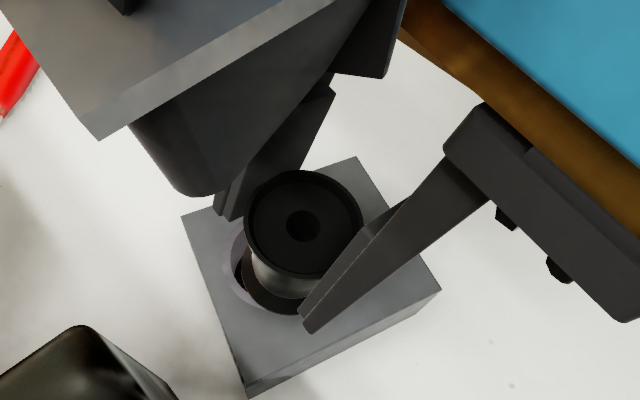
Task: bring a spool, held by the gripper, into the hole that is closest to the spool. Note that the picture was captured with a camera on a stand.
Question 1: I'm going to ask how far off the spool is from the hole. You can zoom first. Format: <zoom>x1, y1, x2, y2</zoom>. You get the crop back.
<zoom>160, 170, 380, 390</zoom>
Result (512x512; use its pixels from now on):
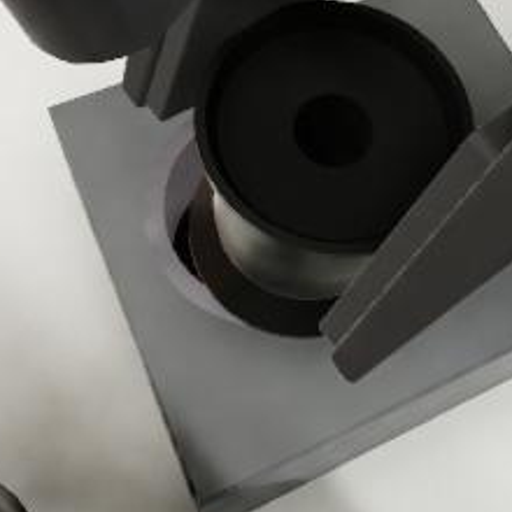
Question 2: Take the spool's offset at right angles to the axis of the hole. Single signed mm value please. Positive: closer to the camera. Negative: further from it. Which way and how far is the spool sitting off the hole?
5.6
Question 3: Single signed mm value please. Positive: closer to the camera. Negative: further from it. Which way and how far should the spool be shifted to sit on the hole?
-5.6
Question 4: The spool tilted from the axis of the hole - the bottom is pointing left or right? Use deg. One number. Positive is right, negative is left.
-4
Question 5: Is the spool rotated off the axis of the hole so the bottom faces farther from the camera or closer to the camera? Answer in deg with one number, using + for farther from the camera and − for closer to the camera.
1
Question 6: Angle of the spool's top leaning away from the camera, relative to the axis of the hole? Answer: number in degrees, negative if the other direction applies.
-1
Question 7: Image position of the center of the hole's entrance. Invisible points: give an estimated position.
(273, 200)
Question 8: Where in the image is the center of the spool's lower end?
(301, 226)
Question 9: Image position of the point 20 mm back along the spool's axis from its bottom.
(320, 169)
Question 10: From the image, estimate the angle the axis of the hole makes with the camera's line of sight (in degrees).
23
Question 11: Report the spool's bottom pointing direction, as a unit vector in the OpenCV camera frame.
[-0.18, 0.49, 0.85]
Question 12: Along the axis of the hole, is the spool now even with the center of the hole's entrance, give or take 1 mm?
no
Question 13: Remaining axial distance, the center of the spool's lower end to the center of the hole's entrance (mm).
4.8 mm
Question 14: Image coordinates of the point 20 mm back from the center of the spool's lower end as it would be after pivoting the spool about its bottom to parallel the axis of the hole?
(310, 164)
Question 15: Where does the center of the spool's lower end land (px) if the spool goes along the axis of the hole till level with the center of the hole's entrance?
(300, 239)
